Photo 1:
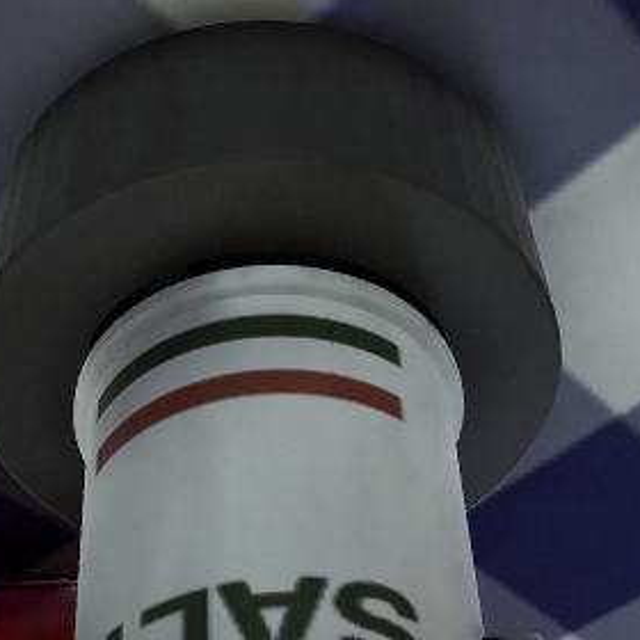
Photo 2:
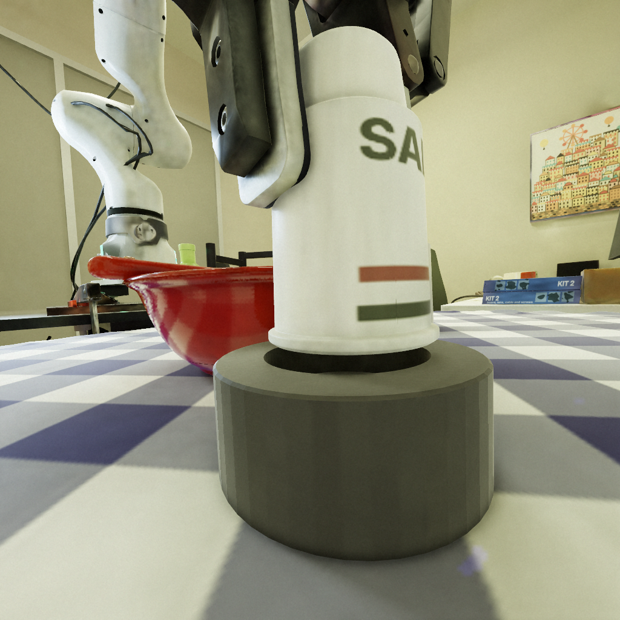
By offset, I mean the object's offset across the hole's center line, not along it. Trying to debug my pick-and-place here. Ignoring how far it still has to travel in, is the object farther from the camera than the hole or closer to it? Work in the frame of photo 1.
Closer
